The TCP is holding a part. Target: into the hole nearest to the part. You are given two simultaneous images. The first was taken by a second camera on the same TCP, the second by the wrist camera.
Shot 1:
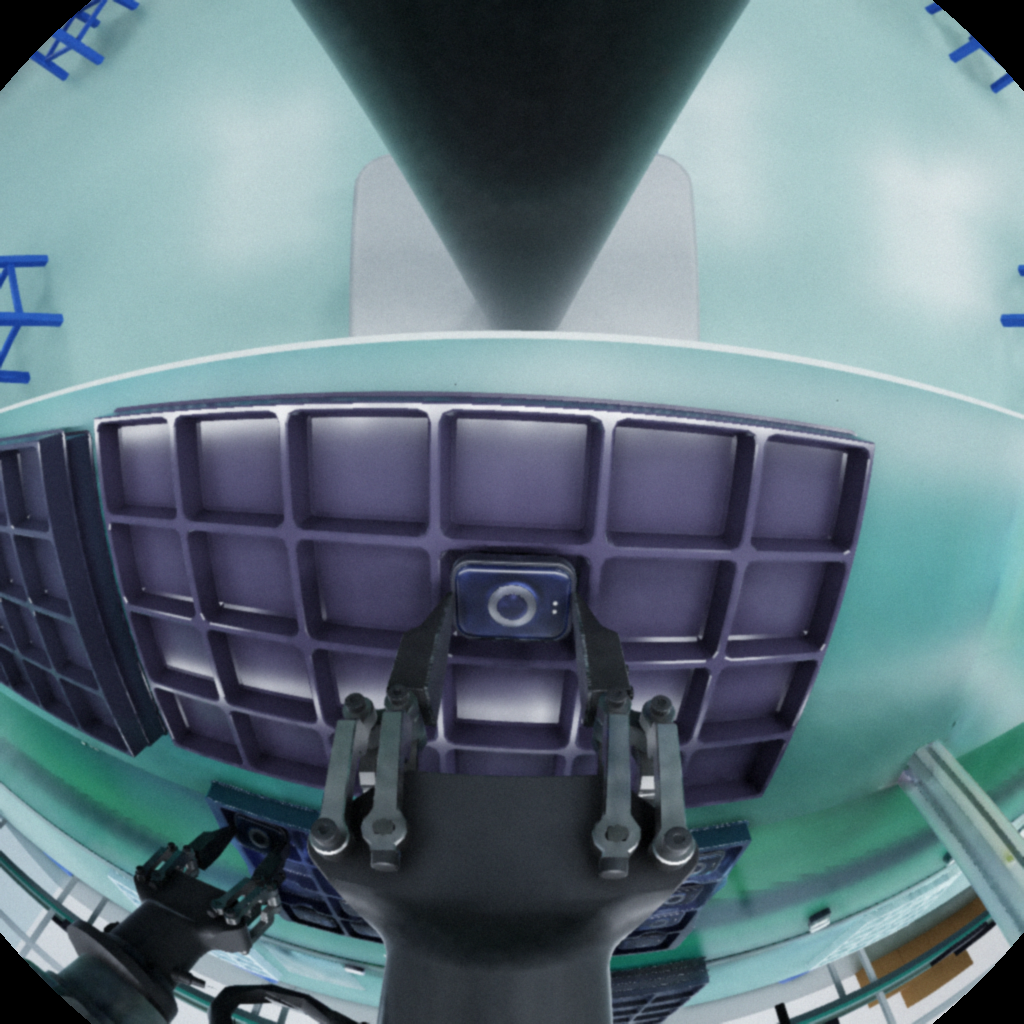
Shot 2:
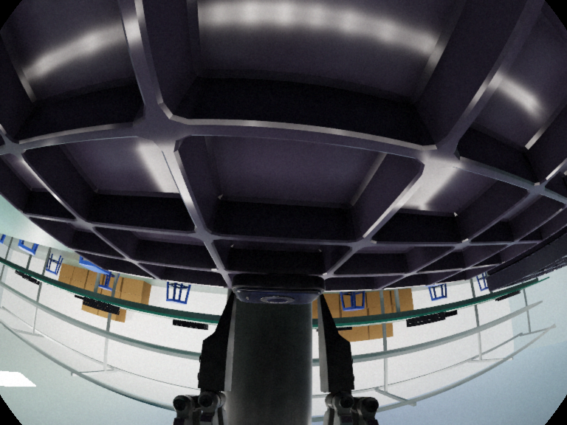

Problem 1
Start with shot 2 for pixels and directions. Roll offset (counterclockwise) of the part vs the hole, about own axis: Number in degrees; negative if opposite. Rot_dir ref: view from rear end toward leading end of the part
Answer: 1

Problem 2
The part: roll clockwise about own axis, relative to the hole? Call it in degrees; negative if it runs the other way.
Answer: -1

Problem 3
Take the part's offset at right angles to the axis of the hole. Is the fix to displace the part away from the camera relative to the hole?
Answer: No

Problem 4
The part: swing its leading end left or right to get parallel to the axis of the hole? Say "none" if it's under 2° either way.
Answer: none

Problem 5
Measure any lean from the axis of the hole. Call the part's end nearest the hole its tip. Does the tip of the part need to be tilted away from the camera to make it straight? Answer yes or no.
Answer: no

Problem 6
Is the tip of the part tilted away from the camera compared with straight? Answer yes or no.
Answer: yes

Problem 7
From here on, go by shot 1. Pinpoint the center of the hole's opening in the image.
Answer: [513, 609]

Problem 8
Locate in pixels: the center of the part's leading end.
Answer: [513, 594]

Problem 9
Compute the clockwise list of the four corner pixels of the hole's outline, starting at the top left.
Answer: [438, 548], [593, 555], [580, 663], [440, 656]

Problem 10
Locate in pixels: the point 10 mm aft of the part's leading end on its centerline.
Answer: [512, 606]

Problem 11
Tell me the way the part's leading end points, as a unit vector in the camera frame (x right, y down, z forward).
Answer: [0.03, -0.32, 0.95]

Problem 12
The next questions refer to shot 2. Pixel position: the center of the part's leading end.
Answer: [277, 283]

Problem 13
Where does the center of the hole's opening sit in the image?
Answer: [279, 262]

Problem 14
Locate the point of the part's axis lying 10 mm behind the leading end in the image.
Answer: [277, 299]

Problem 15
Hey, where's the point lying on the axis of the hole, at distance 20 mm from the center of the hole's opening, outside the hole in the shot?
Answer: [278, 297]

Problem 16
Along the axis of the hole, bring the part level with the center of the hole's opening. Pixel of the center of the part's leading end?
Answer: [277, 268]

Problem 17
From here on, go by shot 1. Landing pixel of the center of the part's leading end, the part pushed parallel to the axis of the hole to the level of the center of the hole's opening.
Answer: [513, 585]
